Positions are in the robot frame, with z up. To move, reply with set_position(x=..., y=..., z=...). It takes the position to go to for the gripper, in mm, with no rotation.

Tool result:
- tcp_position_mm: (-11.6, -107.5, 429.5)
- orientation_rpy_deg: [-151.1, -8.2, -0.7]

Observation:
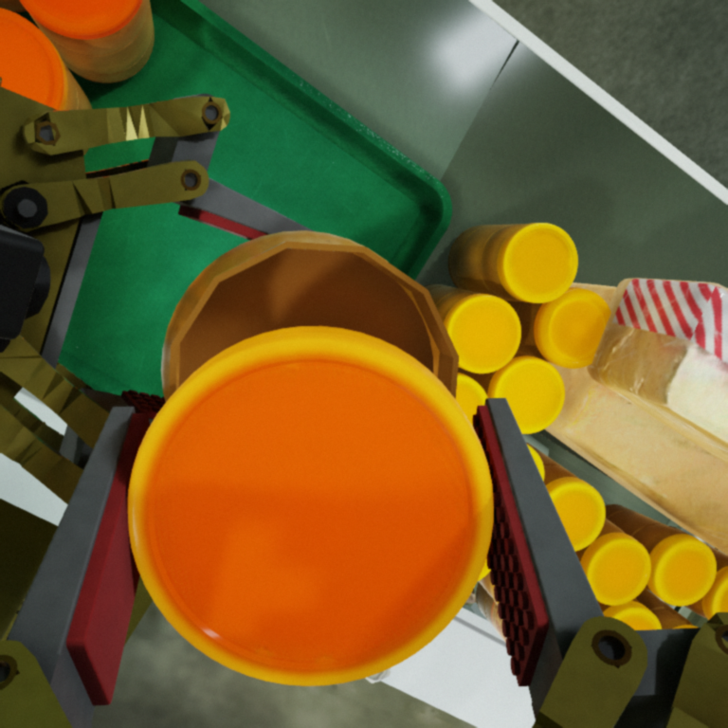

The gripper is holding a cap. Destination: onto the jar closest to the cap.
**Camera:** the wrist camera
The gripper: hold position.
set_position(x=-11.6, y=-107.5, z=429.5)
